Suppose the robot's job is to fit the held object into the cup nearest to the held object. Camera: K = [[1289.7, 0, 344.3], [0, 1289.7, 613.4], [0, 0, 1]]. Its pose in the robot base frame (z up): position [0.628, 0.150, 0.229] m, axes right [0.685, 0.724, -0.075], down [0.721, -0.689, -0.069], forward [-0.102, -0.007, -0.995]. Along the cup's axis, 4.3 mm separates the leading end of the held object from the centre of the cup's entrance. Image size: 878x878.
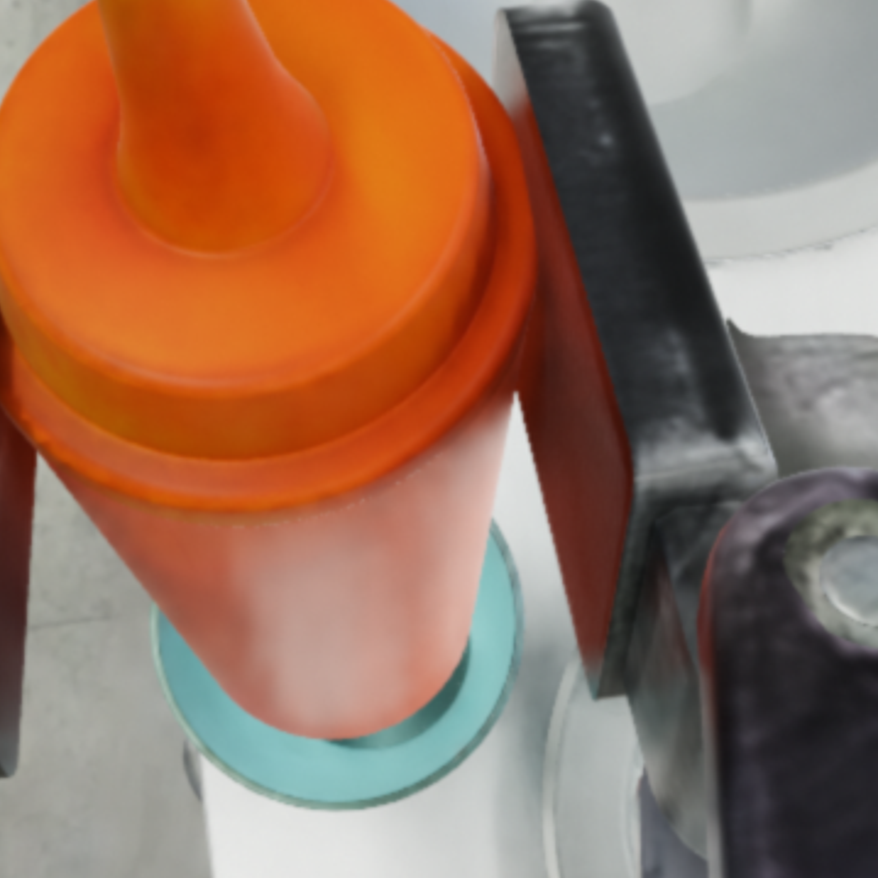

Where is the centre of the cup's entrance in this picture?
[335, 621]

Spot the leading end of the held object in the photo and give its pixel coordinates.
[332, 602]

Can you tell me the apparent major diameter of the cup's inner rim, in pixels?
359 px

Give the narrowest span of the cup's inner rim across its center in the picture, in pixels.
354 px

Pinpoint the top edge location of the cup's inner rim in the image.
[335, 443]

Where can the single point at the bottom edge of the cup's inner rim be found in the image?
[334, 802]

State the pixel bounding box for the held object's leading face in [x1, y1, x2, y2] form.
[194, 471, 472, 741]

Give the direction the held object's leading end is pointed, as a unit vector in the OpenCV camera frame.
[0.05, 0.25, 0.97]

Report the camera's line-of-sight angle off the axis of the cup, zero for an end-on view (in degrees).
6.0°

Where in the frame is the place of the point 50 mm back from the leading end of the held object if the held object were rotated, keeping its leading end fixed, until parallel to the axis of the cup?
[282, 556]

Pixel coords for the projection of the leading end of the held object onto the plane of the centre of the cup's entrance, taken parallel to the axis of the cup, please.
[335, 605]

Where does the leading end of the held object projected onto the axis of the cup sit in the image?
[332, 619]

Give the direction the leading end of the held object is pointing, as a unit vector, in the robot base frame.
[0.12, -0.14, -0.98]

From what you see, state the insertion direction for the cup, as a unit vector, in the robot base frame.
[0.00, 0.00, -1.00]

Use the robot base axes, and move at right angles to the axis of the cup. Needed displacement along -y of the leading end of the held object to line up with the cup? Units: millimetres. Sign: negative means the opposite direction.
+1.4

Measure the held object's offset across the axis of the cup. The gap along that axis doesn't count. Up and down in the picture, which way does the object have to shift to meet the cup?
Down

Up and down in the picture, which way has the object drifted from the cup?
Up

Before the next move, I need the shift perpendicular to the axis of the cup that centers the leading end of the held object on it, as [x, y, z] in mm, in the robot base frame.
[1.4, -1.4, 0.0]

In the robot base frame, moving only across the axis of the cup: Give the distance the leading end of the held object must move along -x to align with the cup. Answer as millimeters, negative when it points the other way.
-1.4

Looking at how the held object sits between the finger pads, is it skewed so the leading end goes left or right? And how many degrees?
right, 0.8°

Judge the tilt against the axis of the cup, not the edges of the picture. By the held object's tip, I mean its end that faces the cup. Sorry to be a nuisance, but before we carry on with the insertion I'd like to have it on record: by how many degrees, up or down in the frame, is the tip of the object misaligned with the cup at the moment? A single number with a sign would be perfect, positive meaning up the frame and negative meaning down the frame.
-10.7°

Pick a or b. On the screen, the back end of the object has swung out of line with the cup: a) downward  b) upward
b
